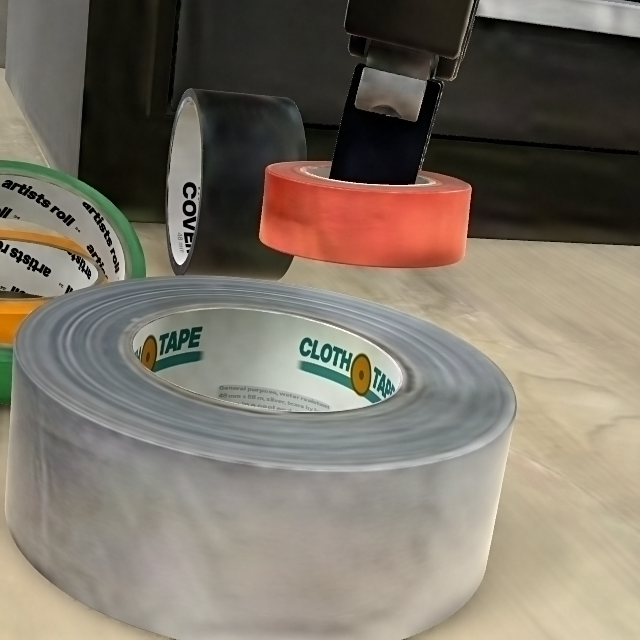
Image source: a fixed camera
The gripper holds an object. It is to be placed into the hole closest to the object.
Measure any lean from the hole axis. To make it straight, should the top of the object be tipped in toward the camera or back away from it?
It should be tipped 5 degrees in toward the camera.

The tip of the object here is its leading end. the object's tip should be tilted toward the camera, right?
no

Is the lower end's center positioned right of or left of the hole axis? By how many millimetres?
20.7 mm right

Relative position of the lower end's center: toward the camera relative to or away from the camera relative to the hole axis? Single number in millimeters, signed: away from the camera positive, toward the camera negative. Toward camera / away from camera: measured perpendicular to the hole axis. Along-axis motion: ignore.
-12.2

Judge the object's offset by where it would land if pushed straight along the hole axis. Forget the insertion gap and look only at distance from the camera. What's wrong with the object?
Too close to the camera.

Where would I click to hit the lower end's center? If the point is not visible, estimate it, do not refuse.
(361, 246)

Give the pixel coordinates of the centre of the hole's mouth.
(267, 355)

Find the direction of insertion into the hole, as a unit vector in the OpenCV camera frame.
[-0.14, 0.94, 0.33]

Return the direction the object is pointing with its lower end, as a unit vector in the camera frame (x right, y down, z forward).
[-0.09, 0.97, 0.25]

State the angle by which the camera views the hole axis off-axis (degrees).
69

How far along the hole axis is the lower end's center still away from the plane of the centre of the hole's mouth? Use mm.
38.6 mm

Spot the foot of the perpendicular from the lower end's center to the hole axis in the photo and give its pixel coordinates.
(285, 223)

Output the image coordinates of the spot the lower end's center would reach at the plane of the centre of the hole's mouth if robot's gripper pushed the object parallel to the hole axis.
(339, 382)
